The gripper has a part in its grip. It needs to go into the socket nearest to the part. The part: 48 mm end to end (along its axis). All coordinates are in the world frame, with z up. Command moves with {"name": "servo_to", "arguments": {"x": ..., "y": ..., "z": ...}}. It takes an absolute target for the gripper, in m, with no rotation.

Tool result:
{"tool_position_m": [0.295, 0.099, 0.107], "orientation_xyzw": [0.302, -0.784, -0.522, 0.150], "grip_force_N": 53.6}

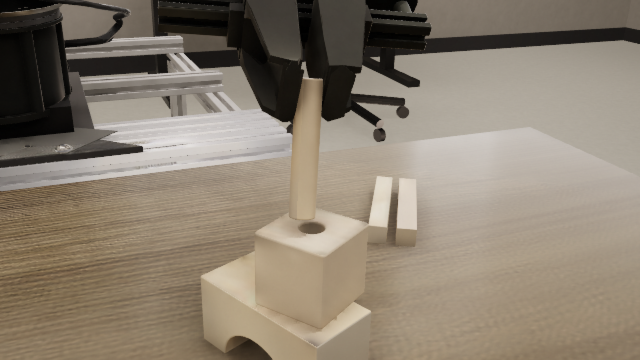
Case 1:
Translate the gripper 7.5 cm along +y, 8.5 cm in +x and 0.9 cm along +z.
{"name": "servo_to", "arguments": {"x": 0.380, "y": 0.174, "z": 0.116}}
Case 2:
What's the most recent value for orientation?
[0.302, -0.784, -0.522, 0.150]
